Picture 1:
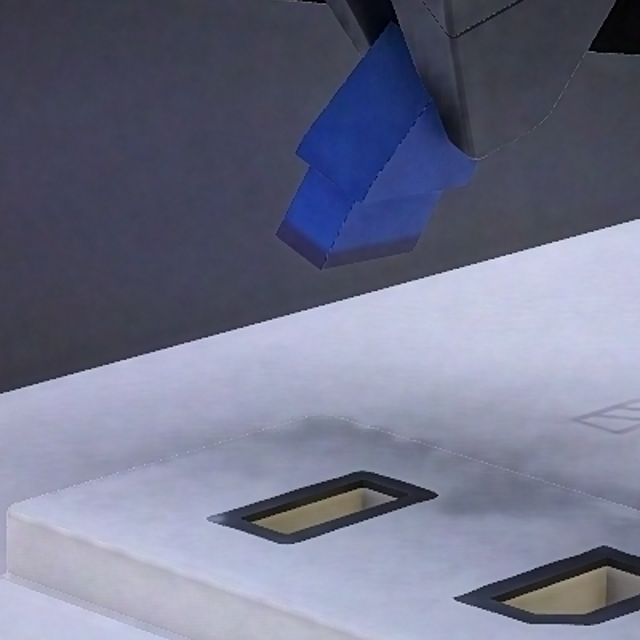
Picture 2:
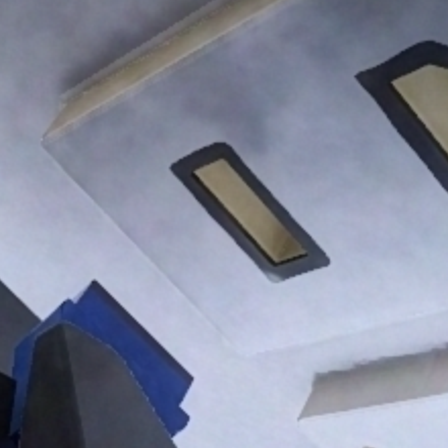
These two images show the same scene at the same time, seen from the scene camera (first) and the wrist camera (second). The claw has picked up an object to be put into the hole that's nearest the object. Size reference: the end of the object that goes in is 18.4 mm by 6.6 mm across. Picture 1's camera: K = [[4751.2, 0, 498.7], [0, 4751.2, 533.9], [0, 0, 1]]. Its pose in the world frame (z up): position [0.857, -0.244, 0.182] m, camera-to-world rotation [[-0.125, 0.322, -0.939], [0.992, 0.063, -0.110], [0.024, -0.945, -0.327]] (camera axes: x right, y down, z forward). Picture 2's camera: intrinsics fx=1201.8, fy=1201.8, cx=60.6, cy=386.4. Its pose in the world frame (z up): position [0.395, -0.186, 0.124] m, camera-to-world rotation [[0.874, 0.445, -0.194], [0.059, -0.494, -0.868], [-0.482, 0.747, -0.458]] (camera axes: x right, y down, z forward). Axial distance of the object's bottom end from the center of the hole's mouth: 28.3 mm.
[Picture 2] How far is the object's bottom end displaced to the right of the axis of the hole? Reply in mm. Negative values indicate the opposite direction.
-5
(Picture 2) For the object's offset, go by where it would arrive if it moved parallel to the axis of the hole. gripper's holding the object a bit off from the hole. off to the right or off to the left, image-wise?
to the left
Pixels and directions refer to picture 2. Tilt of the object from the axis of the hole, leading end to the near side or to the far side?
far side
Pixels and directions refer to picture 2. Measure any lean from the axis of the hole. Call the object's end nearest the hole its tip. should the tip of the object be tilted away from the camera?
no
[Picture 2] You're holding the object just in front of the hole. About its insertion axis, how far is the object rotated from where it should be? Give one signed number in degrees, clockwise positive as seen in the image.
-10°
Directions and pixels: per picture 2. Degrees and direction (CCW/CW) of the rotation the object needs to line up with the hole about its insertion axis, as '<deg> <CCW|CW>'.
10 CW
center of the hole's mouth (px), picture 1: (325, 506)
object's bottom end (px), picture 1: (344, 243)
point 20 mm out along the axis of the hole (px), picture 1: (327, 329)
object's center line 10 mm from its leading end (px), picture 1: (383, 165)
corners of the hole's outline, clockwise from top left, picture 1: (237, 518), (363, 478), (412, 494), (286, 534)
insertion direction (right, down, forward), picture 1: [-0.02, 0.94, 0.33]
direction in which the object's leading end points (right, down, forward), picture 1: [-0.43, 0.80, 0.41]
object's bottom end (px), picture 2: (128, 342)
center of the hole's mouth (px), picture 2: (249, 214)
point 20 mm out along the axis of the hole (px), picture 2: (187, 316)
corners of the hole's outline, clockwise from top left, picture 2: (187, 173), (223, 157), (310, 255), (273, 267)
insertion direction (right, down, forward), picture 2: [0.48, -0.75, 0.46]
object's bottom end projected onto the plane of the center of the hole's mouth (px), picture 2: (220, 196)
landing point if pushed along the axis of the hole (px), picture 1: (341, 493)
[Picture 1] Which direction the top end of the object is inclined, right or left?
It is inclined to the right.
